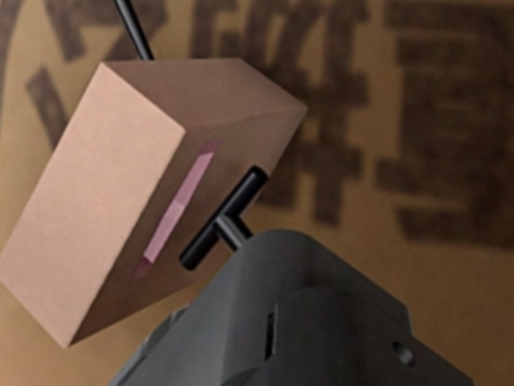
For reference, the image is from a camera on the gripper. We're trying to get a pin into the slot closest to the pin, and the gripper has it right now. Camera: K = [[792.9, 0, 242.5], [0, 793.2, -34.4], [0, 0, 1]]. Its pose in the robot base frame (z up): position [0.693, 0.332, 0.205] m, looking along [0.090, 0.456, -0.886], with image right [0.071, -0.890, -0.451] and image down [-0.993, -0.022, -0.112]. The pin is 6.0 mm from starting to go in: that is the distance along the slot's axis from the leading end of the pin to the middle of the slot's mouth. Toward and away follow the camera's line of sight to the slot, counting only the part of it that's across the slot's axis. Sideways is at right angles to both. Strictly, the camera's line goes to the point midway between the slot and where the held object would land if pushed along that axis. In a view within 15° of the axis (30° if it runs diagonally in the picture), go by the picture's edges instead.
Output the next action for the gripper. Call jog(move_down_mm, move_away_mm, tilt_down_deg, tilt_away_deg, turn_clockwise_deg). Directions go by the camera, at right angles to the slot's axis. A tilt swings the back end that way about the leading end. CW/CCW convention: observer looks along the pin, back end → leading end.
jog(5.9, -4.1, -10, 0, 0)
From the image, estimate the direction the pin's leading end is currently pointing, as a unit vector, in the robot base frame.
[0.61, 0.79, -0.07]
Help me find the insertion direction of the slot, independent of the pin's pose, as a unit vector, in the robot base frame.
[0.47, 0.88, 0.00]
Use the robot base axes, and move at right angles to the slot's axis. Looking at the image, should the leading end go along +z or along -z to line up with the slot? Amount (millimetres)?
6.3 mm +z
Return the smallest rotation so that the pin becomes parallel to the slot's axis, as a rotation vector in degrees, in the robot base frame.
[4, -2, 9]
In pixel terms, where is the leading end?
[216, 210]
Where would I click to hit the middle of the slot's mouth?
[175, 211]
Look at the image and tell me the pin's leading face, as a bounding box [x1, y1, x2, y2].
[175, 164, 258, 255]
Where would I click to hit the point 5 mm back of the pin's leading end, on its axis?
[230, 227]
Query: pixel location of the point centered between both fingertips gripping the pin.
[283, 280]
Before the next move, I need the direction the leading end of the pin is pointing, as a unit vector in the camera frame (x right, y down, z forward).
[-0.63, -0.61, 0.48]
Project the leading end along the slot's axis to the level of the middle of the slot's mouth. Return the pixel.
[197, 193]
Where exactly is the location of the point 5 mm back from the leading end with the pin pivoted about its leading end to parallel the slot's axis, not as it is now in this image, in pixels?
[233, 224]
